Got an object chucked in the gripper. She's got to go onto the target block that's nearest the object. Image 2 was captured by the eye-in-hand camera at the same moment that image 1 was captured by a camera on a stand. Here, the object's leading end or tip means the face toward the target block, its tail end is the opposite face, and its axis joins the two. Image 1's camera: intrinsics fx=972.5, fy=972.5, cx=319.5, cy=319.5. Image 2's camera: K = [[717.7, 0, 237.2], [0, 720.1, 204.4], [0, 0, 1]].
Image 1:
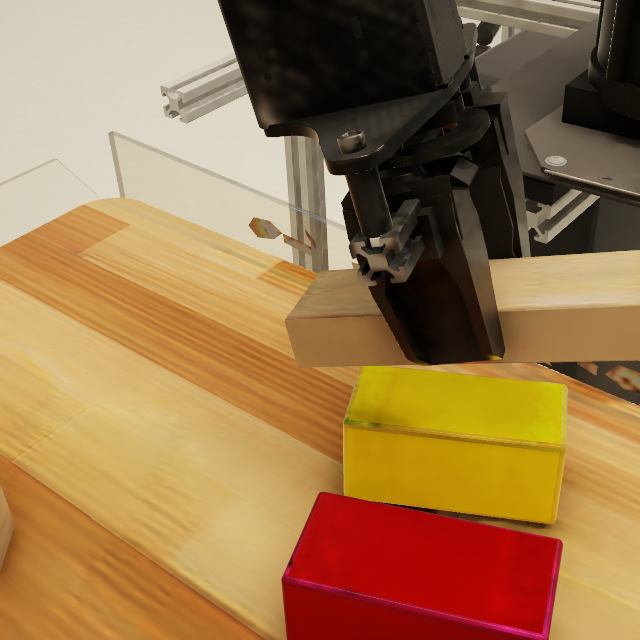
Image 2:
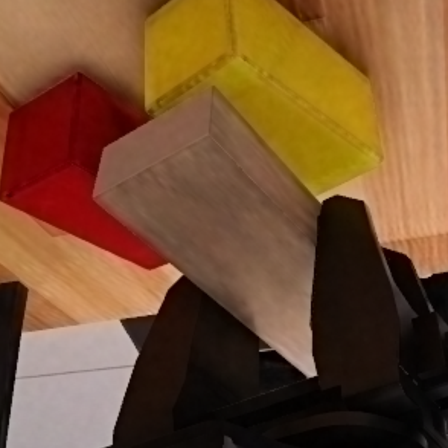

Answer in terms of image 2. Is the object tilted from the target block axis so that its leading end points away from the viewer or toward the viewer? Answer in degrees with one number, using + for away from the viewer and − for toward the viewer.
14

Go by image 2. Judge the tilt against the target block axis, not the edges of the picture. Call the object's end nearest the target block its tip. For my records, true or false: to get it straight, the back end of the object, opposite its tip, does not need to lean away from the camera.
False

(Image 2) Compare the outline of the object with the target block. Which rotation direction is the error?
Clockwise

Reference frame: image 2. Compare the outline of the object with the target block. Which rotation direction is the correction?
Counterclockwise

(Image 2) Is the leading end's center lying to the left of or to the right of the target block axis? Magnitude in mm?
0.0 mm

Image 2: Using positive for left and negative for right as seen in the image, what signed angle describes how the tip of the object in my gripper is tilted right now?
-3°

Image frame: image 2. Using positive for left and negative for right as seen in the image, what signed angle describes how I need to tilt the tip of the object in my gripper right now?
3°

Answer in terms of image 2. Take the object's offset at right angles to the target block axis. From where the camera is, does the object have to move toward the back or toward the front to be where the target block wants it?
front

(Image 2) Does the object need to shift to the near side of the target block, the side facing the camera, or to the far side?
near

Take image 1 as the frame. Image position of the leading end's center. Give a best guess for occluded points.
[472, 336]

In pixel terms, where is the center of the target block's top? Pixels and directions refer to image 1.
[457, 401]

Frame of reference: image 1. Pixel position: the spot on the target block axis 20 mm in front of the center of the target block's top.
[460, 344]

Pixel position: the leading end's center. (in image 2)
[281, 240]

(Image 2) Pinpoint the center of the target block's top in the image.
[273, 142]

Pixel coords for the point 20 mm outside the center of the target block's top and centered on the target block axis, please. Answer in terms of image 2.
[278, 213]

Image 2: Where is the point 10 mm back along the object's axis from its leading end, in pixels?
[282, 274]

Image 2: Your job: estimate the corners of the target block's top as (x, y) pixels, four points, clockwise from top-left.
[141, 114], [233, 54], [388, 166], [301, 206]

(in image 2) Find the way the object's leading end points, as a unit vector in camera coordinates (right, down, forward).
[0.02, -0.72, 0.69]

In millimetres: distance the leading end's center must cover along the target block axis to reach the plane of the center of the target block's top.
24.9 mm

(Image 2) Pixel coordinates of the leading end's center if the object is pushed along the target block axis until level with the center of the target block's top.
[274, 151]

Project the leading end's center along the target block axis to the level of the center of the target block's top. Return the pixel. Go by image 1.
[468, 408]
